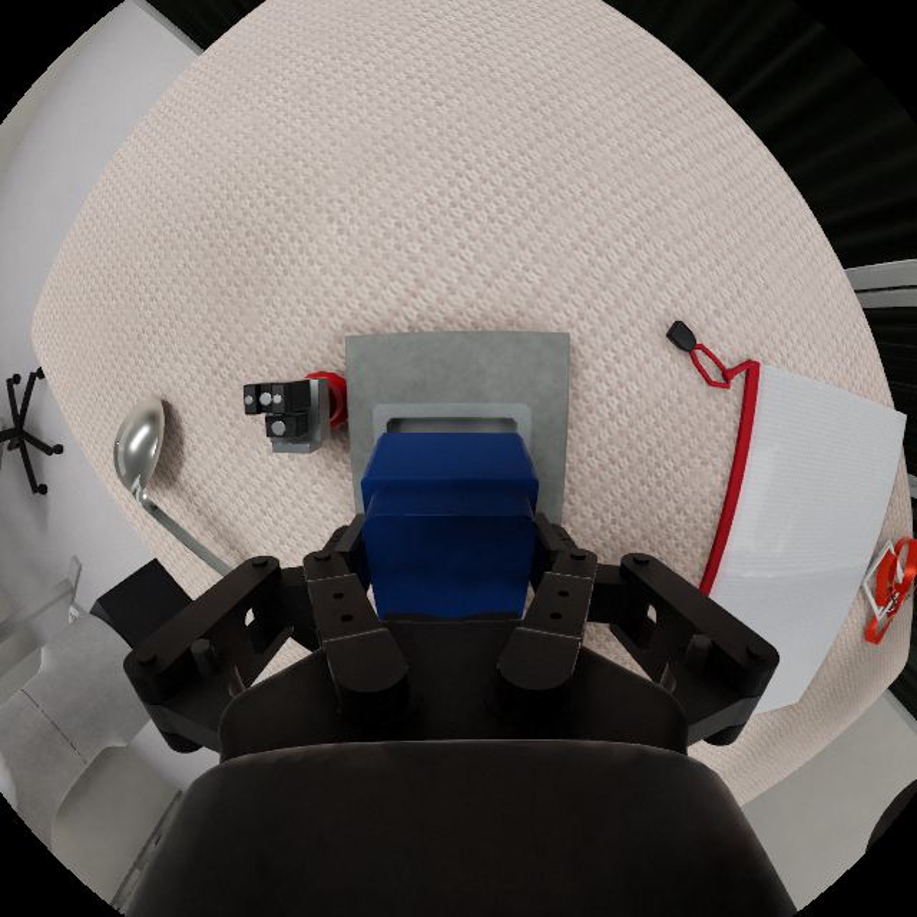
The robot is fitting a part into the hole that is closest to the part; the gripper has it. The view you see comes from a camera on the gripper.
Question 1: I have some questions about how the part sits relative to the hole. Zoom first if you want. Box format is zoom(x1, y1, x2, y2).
zoom(270, 330, 570, 630)
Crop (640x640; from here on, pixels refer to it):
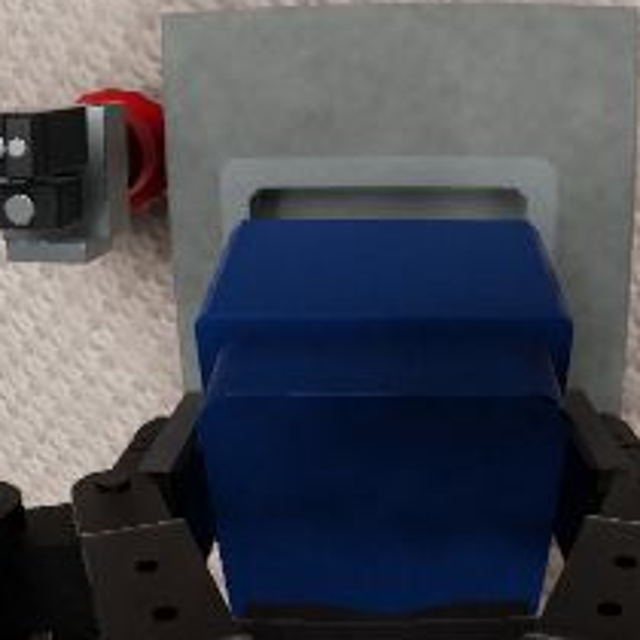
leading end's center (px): (385, 353)
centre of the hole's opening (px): (387, 326)
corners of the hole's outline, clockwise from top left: (247, 187), (527, 187), (518, 454), (263, 448)
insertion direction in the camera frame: [0.07, -0.24, 0.97]
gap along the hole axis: 16.4 mm
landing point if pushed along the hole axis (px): (391, 329)
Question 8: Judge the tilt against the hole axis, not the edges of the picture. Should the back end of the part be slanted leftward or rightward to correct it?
It should be slanted leftward.
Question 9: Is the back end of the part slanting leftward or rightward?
It slants rightward.
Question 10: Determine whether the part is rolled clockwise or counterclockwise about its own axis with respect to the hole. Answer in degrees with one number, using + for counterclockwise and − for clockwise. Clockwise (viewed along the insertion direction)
-1
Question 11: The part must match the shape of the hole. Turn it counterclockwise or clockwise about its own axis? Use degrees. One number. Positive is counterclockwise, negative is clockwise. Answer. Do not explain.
1
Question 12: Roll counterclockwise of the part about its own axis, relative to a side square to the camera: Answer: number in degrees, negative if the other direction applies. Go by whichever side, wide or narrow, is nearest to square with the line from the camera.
1
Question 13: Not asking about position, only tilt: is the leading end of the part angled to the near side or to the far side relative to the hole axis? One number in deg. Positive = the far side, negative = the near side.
-12
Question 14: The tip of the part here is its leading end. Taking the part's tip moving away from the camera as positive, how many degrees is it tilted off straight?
-12°
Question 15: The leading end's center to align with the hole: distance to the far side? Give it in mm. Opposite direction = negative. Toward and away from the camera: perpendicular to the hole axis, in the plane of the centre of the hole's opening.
-0.4
